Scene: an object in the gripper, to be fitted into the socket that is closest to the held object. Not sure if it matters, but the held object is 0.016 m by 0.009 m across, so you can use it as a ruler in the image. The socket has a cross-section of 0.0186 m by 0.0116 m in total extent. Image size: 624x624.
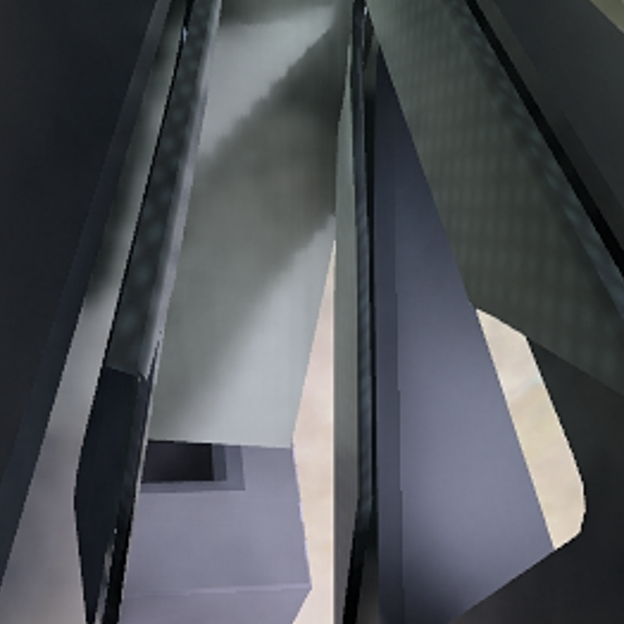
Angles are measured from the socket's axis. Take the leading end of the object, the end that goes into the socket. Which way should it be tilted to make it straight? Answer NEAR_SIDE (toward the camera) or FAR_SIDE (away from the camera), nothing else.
FAR_SIDE
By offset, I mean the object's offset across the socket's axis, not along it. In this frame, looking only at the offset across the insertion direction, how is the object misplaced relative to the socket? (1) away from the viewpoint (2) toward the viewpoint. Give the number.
2
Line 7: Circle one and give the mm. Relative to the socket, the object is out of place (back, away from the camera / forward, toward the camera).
Forward, toward the camera, 5.0 mm
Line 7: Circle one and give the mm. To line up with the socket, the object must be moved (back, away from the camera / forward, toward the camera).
Back, away from the camera, 5.0 mm
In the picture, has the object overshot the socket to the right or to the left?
It has overshot to the right.
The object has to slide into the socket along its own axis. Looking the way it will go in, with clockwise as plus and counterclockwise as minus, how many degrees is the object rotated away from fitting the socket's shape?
+5°
